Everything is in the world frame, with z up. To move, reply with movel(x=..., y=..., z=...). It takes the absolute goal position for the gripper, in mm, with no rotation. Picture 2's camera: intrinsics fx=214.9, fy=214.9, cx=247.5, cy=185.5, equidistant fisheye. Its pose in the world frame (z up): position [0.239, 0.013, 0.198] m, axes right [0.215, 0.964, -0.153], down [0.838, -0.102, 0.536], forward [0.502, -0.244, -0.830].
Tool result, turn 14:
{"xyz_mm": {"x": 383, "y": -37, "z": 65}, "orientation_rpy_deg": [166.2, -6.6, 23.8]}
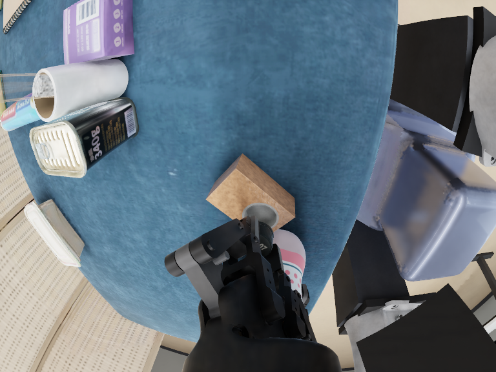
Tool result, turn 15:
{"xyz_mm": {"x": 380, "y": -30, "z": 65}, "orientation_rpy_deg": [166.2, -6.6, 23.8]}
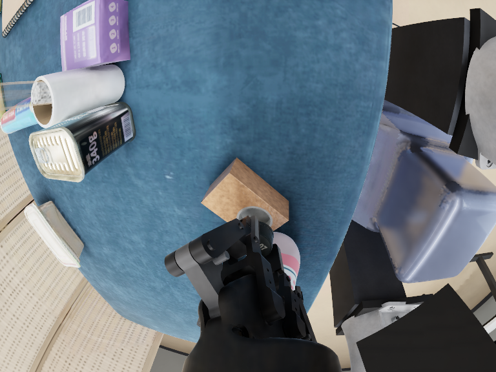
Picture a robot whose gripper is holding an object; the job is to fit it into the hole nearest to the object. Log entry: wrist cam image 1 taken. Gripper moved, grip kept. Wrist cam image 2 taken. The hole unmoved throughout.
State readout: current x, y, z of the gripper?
{"x": 380, "y": -30, "z": 65}
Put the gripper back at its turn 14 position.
movel(x=383, y=-37, z=65)
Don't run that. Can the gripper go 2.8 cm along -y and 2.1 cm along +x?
movel(x=401, y=-58, z=65)
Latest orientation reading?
[166.2, -6.6, 23.8]
